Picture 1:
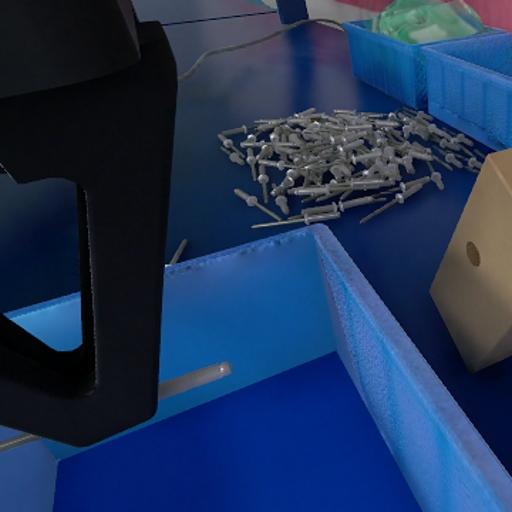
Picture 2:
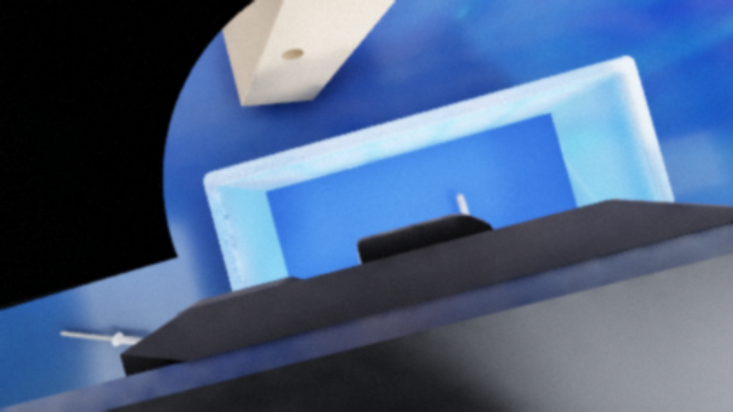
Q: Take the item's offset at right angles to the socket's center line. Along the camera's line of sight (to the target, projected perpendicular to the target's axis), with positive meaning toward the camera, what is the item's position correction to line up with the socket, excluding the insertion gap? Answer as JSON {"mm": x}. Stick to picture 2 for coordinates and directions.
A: {"mm": 2.3}
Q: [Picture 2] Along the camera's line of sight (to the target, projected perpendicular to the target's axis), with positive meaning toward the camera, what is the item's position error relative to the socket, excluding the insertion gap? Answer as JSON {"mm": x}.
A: {"mm": -2.3}
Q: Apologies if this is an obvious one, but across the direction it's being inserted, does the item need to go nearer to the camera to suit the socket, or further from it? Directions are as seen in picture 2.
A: nearer
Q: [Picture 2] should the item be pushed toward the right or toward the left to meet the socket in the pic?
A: toward the left
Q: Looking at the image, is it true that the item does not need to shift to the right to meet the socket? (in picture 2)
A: Yes
